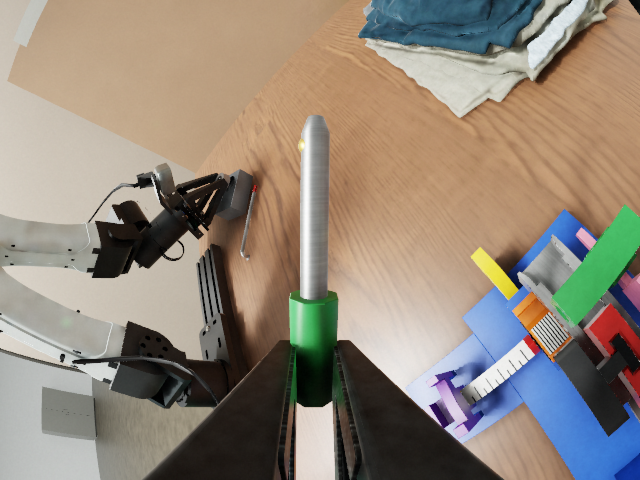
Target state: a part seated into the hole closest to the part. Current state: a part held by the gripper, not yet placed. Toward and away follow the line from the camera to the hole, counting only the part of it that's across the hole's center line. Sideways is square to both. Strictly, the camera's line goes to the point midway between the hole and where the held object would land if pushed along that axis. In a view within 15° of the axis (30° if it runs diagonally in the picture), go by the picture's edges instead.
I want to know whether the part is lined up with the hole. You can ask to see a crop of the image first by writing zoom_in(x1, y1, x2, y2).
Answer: zoom_in(200, 130, 300, 230)
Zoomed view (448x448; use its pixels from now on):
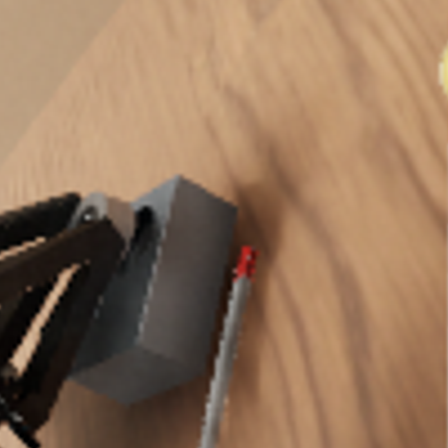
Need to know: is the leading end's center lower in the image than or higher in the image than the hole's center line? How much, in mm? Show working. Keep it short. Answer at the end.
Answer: Leading end at (114, 237), hole at (132, 241)
Gap along the axis ≈ 6.5 mm
Pushed straight in, it lands at (127, 244)
Its miss has a component of 4.2 px down in the image
Scale that way ≈ 2.53 px/mm
Offset = 4.2 / 2.53 = 1.7 mm
Final answer: 1.7 mm lower
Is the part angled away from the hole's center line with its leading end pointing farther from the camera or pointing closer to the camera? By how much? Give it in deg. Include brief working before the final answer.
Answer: If it were straight, the part would be seen about 67° from end-on
It's seen about 62° from end-on
Its back end leans 67 - 62 = 5° closer to the camera, so its leading end points farther from the camera
Final answer: 5° farther
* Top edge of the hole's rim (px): (150, 206)
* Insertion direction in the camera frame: [0.65, 0.31, 0.69]
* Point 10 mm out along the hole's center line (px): (111, 231)
